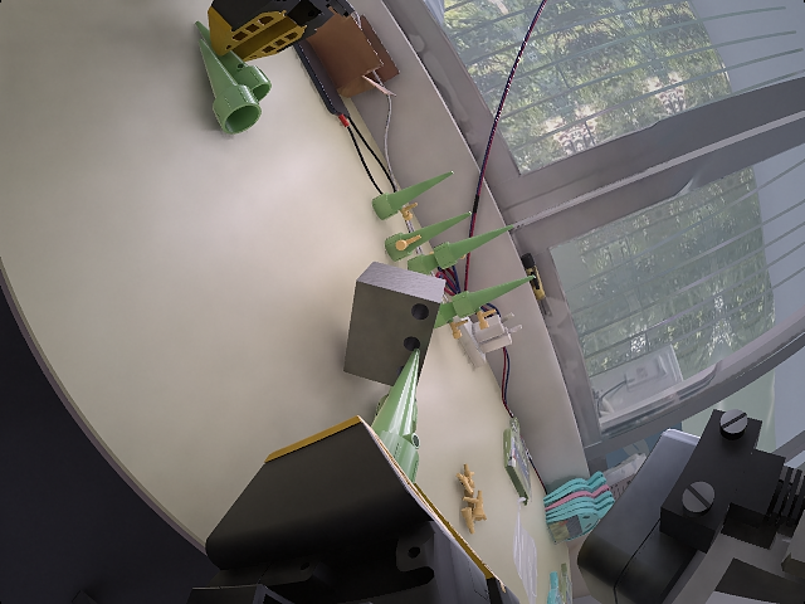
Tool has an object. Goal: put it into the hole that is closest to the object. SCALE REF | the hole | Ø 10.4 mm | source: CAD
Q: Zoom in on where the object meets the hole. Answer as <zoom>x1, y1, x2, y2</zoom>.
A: <zoom>340, 300, 470, 430</zoom>
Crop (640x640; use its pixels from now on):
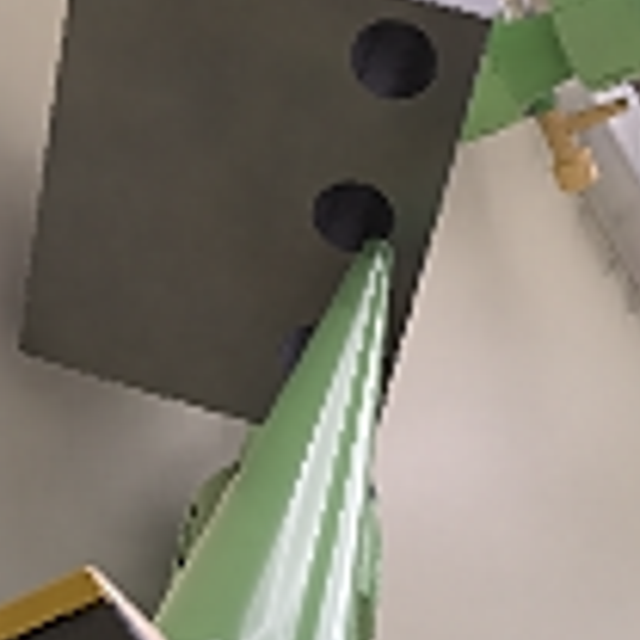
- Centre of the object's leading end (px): (378, 247)
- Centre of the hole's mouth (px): (353, 217)
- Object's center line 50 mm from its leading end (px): (296, 506)
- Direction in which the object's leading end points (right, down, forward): [0.20, -0.40, 0.89]
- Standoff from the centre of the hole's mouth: 1.4 mm
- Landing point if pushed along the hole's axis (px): (379, 241)
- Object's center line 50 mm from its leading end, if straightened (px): (297, 506)
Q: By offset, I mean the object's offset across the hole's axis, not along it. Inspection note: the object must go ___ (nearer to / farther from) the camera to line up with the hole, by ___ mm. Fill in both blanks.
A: Nearer to, 2.2 mm
